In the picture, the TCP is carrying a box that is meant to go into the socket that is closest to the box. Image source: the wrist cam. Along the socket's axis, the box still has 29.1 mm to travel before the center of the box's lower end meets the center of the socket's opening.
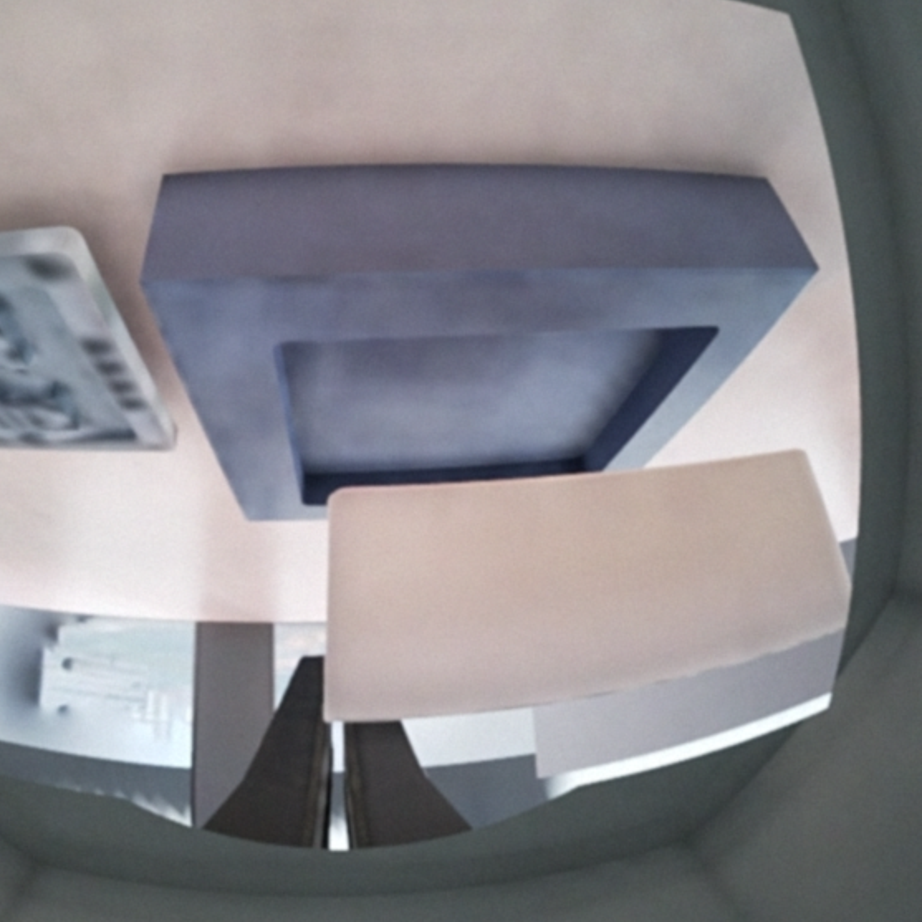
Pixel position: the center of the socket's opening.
[478, 438]
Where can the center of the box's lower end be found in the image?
[535, 547]
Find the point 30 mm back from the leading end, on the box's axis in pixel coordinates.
[551, 688]
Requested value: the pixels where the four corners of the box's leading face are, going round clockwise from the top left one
[327, 485], [810, 443], [632, 572], [336, 597]
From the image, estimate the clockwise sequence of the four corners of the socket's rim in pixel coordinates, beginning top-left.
[270, 341], [724, 325], [587, 487], [302, 506]
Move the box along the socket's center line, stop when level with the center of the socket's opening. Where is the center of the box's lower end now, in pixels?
[515, 423]
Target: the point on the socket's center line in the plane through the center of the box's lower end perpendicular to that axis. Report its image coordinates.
[494, 558]
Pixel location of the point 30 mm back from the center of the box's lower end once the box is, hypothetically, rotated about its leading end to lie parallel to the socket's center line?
[552, 688]
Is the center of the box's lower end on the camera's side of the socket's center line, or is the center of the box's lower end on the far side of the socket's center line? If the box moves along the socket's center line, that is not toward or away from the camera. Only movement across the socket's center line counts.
Camera's side
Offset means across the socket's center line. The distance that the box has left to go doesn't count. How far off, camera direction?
4 mm too close to the camera.
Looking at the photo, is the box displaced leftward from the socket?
No
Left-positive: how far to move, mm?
9 mm
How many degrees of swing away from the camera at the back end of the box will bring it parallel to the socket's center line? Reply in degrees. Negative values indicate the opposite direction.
0.9
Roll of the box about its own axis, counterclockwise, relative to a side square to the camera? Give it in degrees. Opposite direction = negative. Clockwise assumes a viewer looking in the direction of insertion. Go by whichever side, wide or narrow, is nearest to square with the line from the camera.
-17.8
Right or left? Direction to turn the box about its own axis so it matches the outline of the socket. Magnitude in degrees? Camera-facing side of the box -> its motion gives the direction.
0.0°
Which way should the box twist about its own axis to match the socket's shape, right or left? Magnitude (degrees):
0.0°
